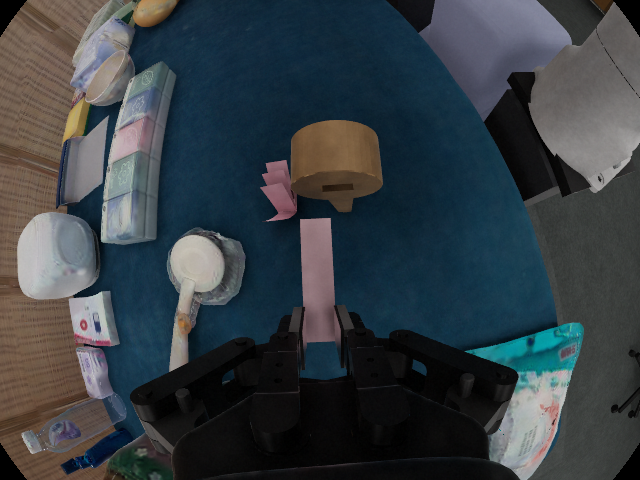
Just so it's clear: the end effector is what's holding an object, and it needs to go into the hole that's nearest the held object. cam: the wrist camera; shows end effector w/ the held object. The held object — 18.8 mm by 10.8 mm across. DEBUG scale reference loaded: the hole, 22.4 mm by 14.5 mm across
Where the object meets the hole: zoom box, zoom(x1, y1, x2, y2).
zoom(220, 140, 430, 350)
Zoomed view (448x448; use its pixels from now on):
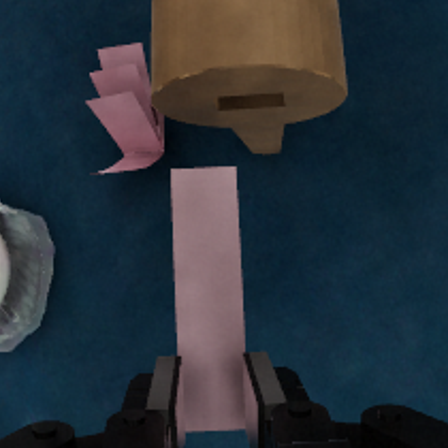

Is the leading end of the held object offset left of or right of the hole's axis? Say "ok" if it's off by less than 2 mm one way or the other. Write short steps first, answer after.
Leading end at [203, 172], hole at [249, 102]
Gap along the axis ≈ 24.5 mm
Pushed straight in, it lands at [201, 94]
Its miss has a component of 47.5 px left
Scale that way ≈ 3.17 px/mm
Offset = 47.5 / 3.17 = 15.0 mm
Answer: left

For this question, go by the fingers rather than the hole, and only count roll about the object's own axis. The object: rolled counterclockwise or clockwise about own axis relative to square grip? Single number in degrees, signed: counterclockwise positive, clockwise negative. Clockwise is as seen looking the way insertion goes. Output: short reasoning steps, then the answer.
Across its leading end, its midline runs from [172, 174] to [235, 171]
Square in the fingers, that would run from [172, 173] to [235, 171]
So it's rolled about 1° counterclockwise
Answer: 1

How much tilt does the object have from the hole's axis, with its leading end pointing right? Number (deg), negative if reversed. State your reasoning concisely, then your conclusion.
Leading end at [203, 172]
50 mm back along its center line: [211, 342]
If it were straight, that would be at [208, 341]
The difference has a component of 3.4 px right
At about 3.45 px/mm, that's 3.4 / 3.45 = 1.0 mm
Its tail end leans asin(1.0 / 50) = 1° that way, so its leading end points left
Answer: -1

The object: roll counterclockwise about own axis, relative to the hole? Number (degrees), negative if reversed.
-10
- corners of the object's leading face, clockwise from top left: [170, 169], [235, 166], [234, 175], [173, 178]
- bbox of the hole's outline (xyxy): [211, 92, 284, 110]
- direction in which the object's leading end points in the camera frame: [-0.05, -0.98, 0.19]
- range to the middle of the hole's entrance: 18.1 cm
